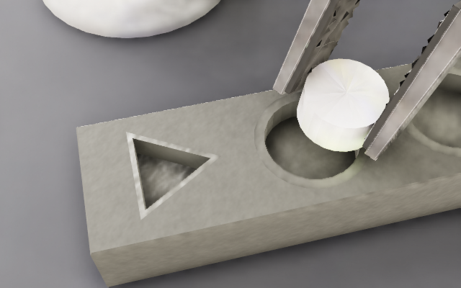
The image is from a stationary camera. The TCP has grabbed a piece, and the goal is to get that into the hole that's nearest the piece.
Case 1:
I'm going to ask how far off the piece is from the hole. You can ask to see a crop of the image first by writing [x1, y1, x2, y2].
[201, 0, 461, 260]
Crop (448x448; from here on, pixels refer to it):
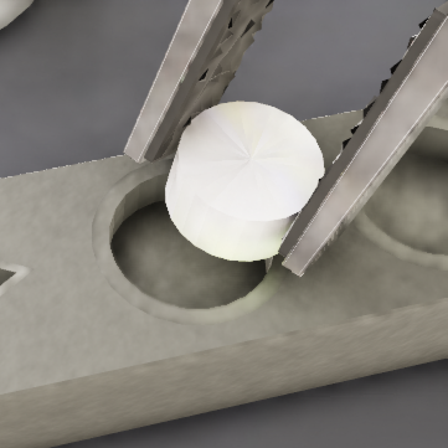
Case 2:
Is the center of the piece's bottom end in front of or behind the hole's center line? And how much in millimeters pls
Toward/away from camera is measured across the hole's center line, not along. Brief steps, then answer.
Bottom at (233, 205), hole at (191, 237)
Gap along the axis ≈ 2.0 mm
Pushed straight in, it lands at (232, 211)
Its miss has a component of 33.9 px away from the viewer
Scale that way ≈ 4.01 px/mm
Offset = 33.9 / 4.01 = 8.5 mm
Answer: Behind, 8.5 mm
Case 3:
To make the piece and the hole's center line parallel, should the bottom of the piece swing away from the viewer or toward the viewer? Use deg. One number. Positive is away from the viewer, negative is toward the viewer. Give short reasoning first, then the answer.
If it were straight, the piece would be seen about 36° from end-on
It's seen about 35° from end-on
Its tail end leans 36 - 35 = 1° toward the viewer, so its bottom points away from the viewer
Answer: -1
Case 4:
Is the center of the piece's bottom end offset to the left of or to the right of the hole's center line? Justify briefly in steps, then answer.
Bottom at (233, 205), hole at (191, 237)
Gap along the axis ≈ 2.0 mm
Pushed straight in, it lands at (232, 211)
Its miss has a component of 34.2 px to the right
Scale that way ≈ 4.94 px/mm
Offset = 34.2 / 4.94 = 6.9 mm
Answer: Right
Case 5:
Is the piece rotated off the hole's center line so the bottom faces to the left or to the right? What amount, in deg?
Left, 3°
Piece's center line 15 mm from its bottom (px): (249, 163)
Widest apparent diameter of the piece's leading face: 138 px
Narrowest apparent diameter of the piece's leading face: 111 px
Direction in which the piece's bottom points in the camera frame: [-0.05, 0.51, 0.86]
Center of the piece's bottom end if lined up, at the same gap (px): (192, 231)
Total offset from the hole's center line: 10.9 mm
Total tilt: 4°
